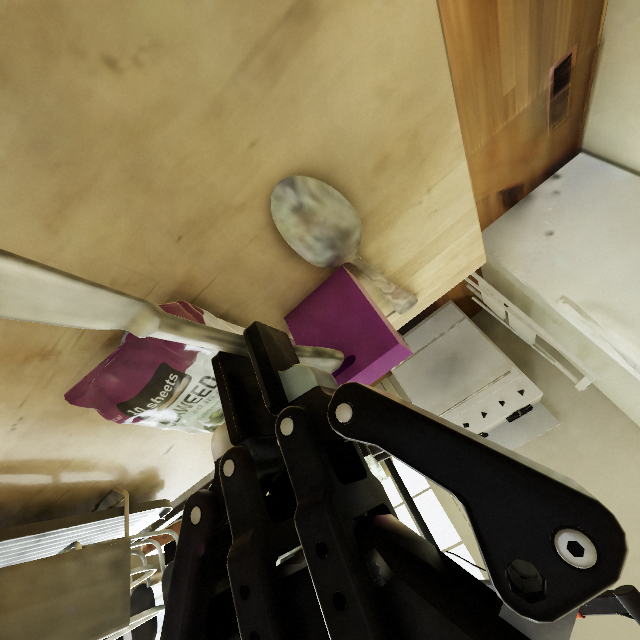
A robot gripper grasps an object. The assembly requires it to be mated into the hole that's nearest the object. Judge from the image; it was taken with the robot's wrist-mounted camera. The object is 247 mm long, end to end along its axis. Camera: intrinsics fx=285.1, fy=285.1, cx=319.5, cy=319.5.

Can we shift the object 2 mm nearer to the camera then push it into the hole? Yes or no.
No. Tilt the object's rear end 3° toward the top of the picture and 3° further from the camera, pivoting on its leading end. Then make that move, and guide it straight in.
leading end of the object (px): (335, 367)
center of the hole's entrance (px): (339, 368)
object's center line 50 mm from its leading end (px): (286, 356)
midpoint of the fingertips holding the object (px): (250, 346)
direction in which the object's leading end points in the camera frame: [0.53, 0.25, 0.81]
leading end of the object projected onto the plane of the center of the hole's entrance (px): (336, 368)
